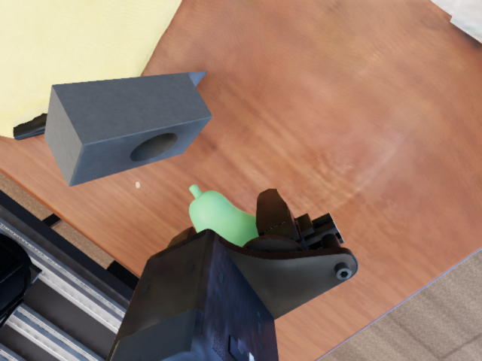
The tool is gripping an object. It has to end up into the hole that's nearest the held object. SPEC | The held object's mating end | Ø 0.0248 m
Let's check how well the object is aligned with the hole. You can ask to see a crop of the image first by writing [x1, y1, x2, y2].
[70, 70, 280, 280]
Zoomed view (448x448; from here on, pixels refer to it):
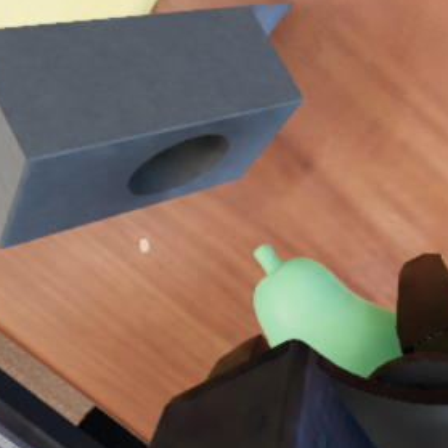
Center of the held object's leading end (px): [259, 247]
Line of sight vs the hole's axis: 70°
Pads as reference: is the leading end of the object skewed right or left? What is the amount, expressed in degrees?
9° left
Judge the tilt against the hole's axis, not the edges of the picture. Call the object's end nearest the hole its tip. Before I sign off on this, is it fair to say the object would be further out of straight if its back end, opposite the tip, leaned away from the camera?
Yes
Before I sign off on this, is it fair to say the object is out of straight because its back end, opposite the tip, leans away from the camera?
Yes
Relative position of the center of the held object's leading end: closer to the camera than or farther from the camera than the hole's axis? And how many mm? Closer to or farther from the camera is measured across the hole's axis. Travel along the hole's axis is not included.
1.3 mm farther
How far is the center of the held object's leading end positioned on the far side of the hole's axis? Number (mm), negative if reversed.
1.3
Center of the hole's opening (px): [179, 165]
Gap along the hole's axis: 27.3 mm
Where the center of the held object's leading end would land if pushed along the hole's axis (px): [207, 153]
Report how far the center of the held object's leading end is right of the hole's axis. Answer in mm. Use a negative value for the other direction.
7.4
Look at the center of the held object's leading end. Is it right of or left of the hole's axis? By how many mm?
7.4 mm right
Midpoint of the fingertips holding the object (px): [348, 328]
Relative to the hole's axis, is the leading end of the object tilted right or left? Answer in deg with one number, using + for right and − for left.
-6
